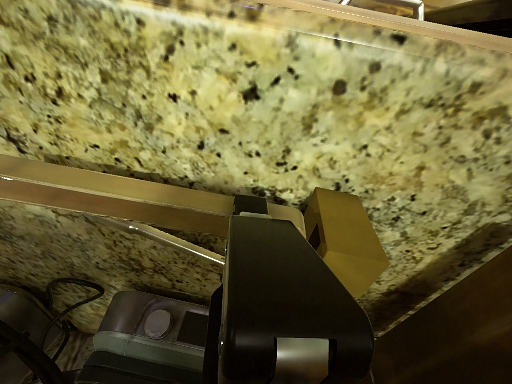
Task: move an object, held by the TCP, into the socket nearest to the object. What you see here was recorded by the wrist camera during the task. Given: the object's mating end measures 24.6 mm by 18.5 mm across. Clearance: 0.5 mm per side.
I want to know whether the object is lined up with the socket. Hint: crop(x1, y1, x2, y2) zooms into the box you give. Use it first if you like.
crop(180, 140, 380, 340)
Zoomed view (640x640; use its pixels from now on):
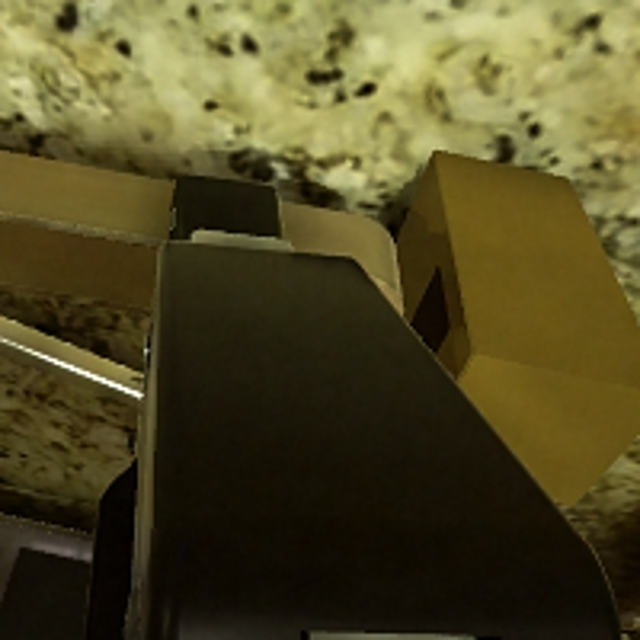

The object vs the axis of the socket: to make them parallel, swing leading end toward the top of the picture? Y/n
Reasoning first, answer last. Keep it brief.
Leading end at (396, 290)
50 mm back along its center line: (174, 251)
If it were straight, that would be at (177, 243)
The difference has a component of 8.4 px toward the bottom of the picture
At about 4.57 px/mm, that's 8.4 / 4.57 = 1.8 mm
Its back end leans asin(1.8 / 50) = 2° that way, so its leading end points toward the top of the picture
So: no

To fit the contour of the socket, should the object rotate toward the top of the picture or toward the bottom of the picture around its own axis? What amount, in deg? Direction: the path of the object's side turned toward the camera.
up, 3°

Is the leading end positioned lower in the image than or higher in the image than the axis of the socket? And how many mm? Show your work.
Leading end at (396, 290), socket at (424, 332)
Gap along the axis ≈ 8.7 mm
Pushed straight in, it lands at (435, 298)
Its miss has a component of 35.0 px toward the top of the picture
Scale that way ≈ 4.53 px/mm
Offset = 35.0 / 4.53 = 7.7 mm
So: higher, 7.7 mm

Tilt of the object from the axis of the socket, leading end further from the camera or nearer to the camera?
further

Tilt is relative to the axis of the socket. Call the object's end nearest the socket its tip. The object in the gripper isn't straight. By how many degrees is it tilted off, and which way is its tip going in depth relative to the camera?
2°, tip away from the camera
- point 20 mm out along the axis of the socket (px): (338, 313)
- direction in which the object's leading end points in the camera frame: [0.98, 0.18, 0.04]
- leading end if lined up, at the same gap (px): (387, 324)
